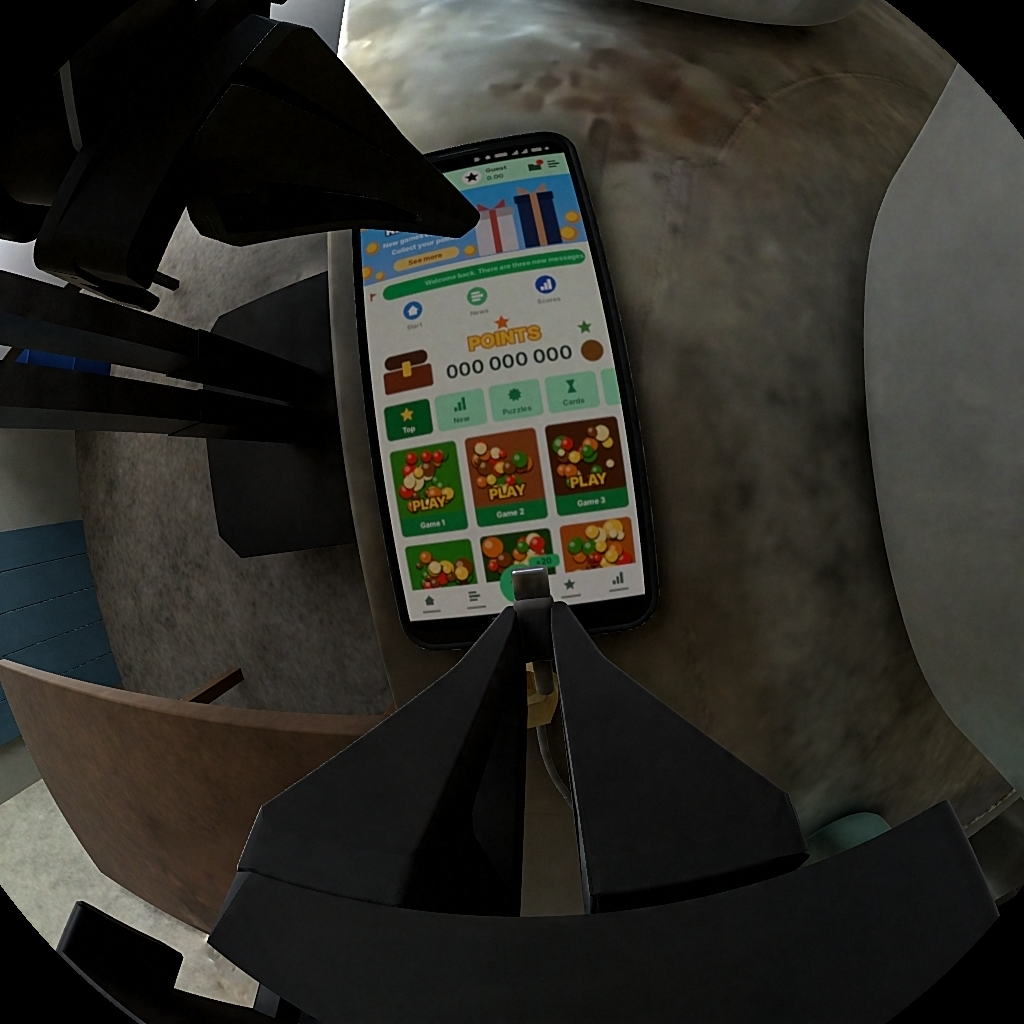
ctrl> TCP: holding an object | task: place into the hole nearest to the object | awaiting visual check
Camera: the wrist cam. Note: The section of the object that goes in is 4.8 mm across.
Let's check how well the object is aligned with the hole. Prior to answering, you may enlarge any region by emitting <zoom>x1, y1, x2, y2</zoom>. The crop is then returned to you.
<zoom>460, 560, 650, 750</zoom>
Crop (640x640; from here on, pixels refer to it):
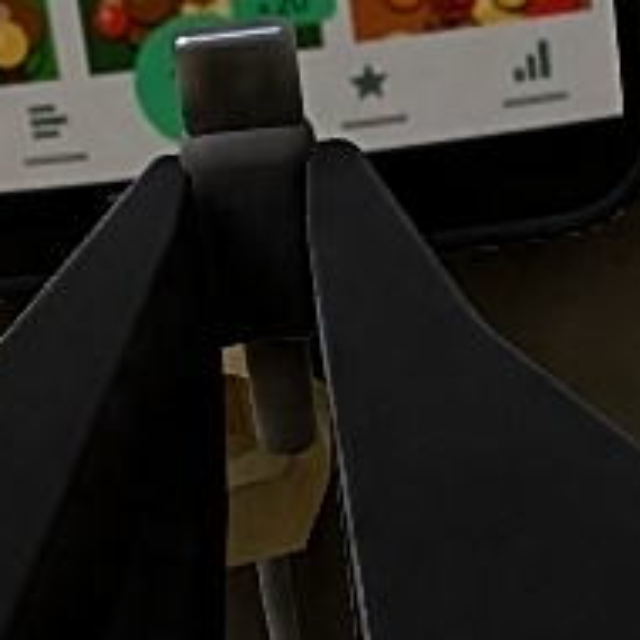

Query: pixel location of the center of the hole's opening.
(219, 417)

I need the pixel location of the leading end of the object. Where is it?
(288, 434)

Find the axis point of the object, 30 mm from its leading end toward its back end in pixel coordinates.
(244, 117)

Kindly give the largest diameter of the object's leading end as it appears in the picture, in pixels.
62 px

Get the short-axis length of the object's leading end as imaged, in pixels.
42 px

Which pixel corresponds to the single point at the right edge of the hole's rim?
(270, 403)

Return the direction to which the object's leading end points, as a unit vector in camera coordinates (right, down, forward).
[0.14, 0.92, 0.37]

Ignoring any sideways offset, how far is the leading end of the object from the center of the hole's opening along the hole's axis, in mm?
2.2 mm

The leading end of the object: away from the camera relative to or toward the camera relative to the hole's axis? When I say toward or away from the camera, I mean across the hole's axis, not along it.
Toward

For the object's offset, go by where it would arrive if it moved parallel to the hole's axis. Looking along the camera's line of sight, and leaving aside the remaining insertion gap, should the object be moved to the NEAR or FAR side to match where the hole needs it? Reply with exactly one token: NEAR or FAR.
FAR

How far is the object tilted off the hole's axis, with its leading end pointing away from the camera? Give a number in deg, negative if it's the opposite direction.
-14

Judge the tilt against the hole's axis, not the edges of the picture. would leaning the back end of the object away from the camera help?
no

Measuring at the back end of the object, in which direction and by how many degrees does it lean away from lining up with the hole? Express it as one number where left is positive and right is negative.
-5°

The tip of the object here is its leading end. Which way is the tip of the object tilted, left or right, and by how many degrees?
Left, 5 degrees
